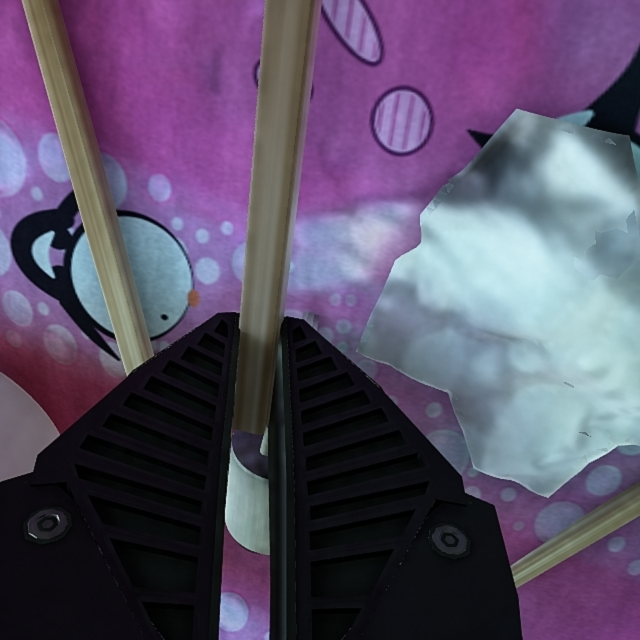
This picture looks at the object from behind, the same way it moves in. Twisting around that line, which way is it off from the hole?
Clockwise.
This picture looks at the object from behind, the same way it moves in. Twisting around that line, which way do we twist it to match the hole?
Counterclockwise.
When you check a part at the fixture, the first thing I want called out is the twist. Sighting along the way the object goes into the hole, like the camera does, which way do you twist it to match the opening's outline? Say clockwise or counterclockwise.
counterclockwise
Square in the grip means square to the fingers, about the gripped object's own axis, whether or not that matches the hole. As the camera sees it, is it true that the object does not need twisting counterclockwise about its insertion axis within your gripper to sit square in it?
No
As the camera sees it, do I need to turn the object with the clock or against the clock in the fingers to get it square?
against
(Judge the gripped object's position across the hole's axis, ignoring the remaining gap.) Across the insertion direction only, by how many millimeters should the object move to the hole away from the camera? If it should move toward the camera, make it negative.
-0.9 mm
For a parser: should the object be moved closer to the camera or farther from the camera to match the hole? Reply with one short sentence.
It should be moved closer to the camera.
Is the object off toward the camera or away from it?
away
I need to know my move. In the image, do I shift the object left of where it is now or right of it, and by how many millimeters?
Right of it, 6.7 mm
